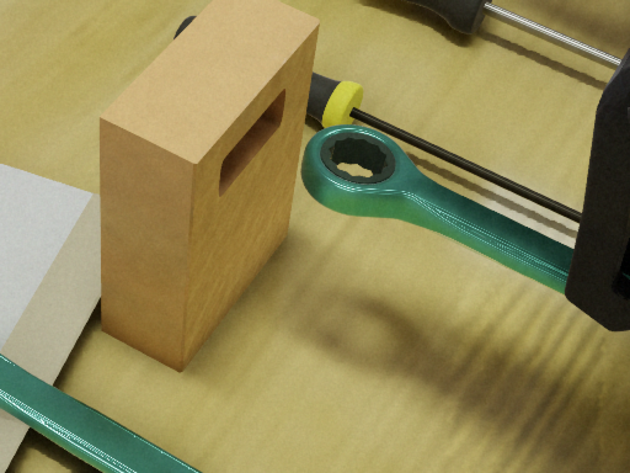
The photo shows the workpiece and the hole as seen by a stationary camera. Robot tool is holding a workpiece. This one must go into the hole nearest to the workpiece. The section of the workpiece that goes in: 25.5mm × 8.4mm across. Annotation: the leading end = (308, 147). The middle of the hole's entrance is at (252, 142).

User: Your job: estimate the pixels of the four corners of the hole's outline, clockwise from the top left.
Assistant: (287, 85), (281, 123), (217, 200), (221, 162)
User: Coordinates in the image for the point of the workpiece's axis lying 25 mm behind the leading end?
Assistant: (400, 191)
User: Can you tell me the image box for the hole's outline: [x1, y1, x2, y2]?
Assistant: [217, 85, 287, 200]
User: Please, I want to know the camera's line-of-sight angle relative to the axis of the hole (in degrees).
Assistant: 72.6
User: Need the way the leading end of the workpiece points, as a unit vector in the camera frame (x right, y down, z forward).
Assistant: [-0.87, -0.43, 0.22]
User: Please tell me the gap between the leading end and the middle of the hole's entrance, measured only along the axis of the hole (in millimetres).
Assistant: 10.1
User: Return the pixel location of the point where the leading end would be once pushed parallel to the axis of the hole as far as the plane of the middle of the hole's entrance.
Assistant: (271, 129)
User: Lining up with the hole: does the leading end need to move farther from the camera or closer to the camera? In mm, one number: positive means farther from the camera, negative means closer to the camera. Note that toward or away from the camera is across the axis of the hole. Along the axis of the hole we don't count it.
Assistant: -9.4
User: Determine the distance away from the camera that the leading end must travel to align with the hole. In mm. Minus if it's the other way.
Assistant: -9.4
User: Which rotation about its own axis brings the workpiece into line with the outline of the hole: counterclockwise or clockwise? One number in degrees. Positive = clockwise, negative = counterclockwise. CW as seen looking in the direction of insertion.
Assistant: -7.7
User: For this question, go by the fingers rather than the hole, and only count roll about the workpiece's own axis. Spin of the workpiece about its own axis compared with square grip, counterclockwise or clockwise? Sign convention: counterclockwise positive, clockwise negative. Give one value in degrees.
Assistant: -7.6
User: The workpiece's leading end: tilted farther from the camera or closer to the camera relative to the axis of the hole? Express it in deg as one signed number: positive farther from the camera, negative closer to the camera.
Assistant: -0.4
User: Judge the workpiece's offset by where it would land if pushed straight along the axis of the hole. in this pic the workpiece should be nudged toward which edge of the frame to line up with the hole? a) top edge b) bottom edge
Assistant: b
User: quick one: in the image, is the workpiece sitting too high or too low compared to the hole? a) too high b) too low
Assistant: a
